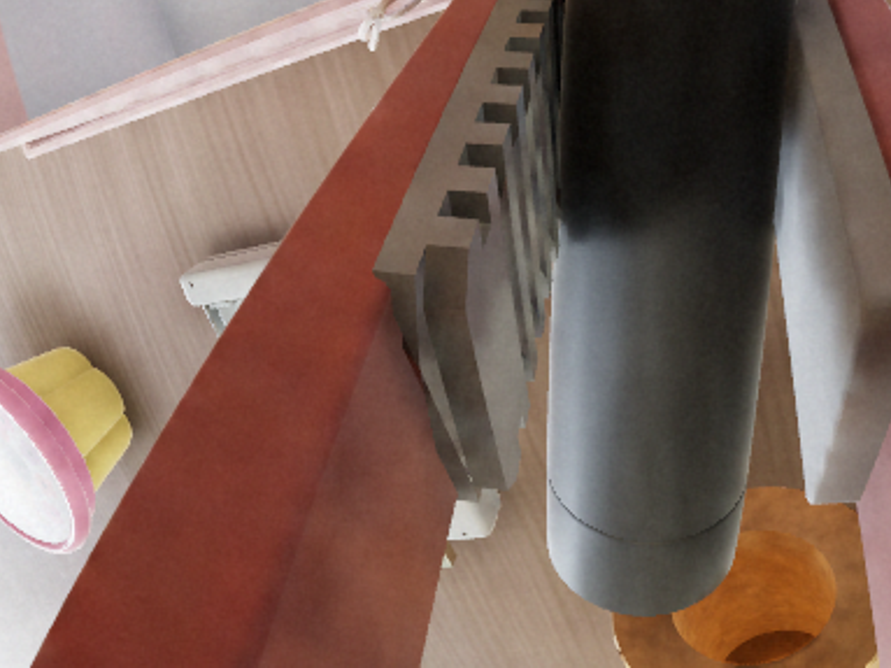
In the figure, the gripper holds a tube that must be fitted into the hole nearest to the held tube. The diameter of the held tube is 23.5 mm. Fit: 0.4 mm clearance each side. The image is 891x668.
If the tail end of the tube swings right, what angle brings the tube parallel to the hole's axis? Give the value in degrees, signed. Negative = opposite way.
-14.3
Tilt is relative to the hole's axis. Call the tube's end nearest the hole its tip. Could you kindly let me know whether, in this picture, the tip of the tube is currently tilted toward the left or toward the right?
The tip is tilted toward the left.
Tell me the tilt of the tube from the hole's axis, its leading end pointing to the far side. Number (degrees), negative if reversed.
4.7
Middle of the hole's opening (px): (752, 594)
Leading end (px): (641, 541)
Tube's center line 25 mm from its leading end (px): (650, 422)
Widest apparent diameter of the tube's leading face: 187 px
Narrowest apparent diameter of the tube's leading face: 146 px
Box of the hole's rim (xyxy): [670, 530, 836, 665]
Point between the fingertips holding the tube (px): (672, 42)
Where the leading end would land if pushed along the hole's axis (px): (676, 616)
